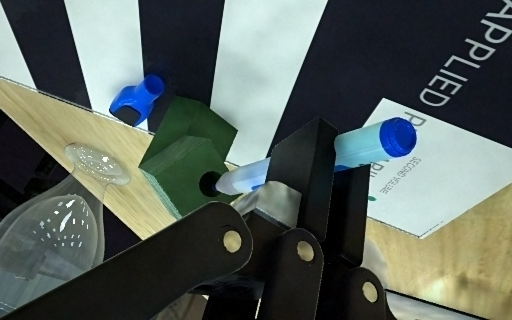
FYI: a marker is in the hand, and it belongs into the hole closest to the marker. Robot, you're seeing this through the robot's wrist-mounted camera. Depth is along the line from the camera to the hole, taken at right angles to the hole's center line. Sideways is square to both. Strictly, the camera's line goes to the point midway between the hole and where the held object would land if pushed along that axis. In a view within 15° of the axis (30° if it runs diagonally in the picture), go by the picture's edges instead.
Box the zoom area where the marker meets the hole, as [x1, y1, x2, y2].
[160, 140, 260, 240]
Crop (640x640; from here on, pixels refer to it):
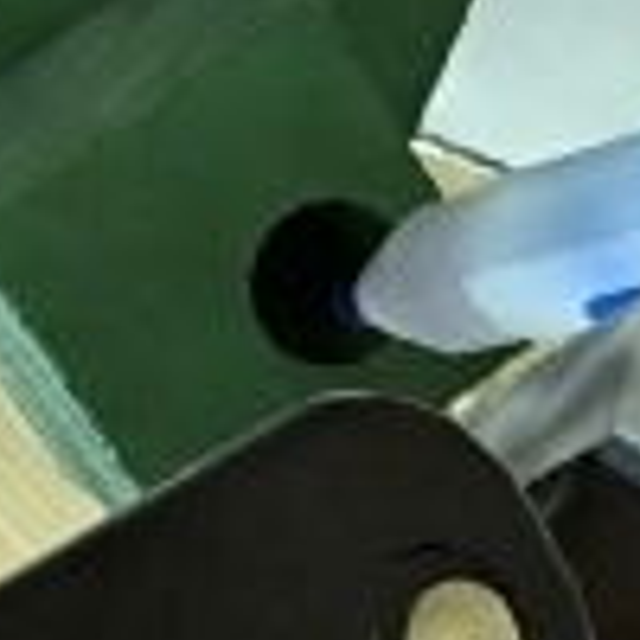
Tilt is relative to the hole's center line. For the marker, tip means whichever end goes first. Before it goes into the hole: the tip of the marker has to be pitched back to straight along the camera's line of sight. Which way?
Away from the lens
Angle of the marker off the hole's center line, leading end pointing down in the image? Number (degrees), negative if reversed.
17
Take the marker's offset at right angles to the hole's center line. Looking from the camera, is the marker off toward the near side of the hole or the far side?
Near side
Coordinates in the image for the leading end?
(345, 305)
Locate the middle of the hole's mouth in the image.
(332, 283)
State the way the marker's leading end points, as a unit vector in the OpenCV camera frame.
[-0.53, 0.17, 0.83]
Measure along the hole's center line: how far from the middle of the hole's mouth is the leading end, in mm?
11.2 mm
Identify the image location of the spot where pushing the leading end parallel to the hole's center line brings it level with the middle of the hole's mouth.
(294, 283)
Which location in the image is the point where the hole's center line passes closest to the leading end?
(384, 305)
